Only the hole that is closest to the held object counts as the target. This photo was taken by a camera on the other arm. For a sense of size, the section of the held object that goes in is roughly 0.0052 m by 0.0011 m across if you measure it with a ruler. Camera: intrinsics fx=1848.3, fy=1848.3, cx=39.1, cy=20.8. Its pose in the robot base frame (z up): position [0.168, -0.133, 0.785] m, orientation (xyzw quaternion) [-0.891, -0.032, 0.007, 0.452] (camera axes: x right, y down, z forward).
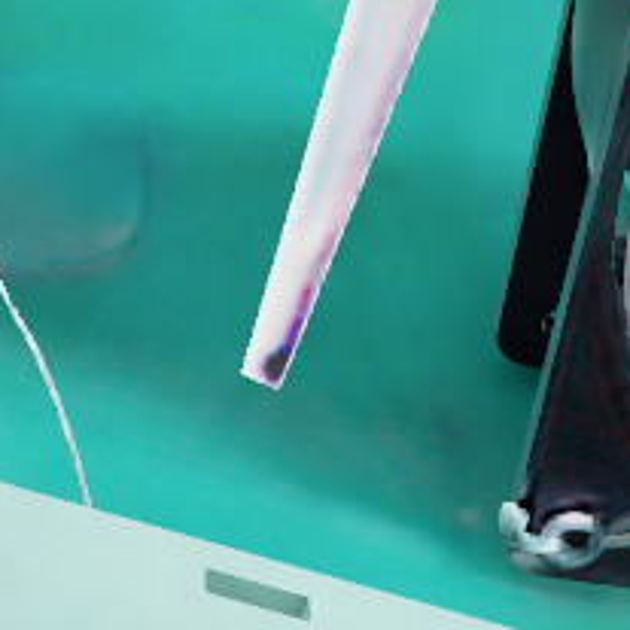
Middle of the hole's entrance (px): (257, 594)
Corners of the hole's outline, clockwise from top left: (204, 567), (309, 597), (311, 622), (204, 591)
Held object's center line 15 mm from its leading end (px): (329, 178)
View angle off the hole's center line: 62°
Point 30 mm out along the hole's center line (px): (393, 182)
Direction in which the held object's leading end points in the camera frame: [-0.27, 0.93, 0.26]
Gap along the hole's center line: 12.9 mm
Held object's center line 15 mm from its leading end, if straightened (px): (326, 176)
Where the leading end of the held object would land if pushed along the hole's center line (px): (207, 546)

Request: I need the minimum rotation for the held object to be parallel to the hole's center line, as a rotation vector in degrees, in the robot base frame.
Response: [-1, -1, 1]

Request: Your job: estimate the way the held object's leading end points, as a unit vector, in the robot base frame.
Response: [-0.23, -0.35, -0.91]

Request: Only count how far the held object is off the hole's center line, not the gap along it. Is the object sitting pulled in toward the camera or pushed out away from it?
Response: Pushed out away from the camera, 3.9 mm.

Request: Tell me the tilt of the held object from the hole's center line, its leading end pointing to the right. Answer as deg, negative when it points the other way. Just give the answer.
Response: -1

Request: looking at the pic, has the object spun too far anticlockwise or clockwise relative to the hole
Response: clockwise

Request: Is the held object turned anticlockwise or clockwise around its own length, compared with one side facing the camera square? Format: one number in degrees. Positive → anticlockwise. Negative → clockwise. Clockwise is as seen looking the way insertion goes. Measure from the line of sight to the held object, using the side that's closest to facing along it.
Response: -7

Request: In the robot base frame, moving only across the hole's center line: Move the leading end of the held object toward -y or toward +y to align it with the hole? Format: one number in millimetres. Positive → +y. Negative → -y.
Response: -4.6

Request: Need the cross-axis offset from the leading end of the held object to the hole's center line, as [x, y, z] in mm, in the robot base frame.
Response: [3.2, -4.6, 1.1]
